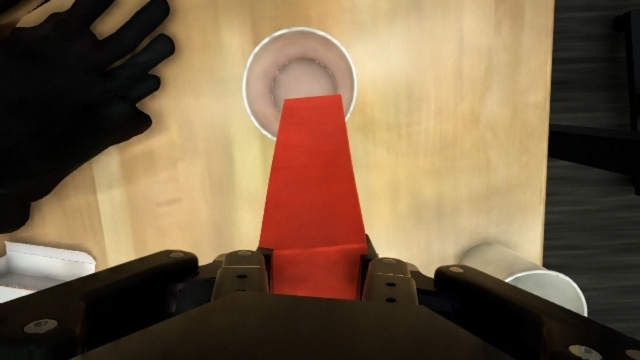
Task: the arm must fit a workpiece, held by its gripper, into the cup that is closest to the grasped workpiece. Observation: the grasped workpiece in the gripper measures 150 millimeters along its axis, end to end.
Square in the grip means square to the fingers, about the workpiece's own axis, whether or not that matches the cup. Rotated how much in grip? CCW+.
+8°

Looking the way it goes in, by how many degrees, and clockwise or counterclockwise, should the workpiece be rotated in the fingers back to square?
It should be rotated 8° clockwise back to square.

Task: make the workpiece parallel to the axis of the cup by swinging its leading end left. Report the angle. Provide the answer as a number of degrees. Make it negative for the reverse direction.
-1

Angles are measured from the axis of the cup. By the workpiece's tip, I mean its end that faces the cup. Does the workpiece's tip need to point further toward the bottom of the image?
Yes

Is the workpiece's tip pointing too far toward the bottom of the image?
No

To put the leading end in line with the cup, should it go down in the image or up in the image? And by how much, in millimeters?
up, 22.1 mm

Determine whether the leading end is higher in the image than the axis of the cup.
no

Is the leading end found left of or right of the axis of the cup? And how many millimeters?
right, 10.4 mm

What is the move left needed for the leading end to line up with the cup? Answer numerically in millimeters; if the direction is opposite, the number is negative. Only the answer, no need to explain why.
10.4
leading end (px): (315, 121)
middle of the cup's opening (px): (299, 88)
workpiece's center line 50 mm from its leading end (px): (315, 156)
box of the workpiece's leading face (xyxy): [283, 93, 344, 148]

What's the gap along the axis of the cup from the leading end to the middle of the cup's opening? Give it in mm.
Unclear when looking along the axis: roughly 0 to 16 mm. A look from the side would help.
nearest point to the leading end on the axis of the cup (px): (299, 87)
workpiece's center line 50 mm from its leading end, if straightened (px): (314, 126)
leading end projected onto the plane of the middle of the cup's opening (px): (315, 121)
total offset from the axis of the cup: 24.4 mm
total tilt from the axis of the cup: 20 deg
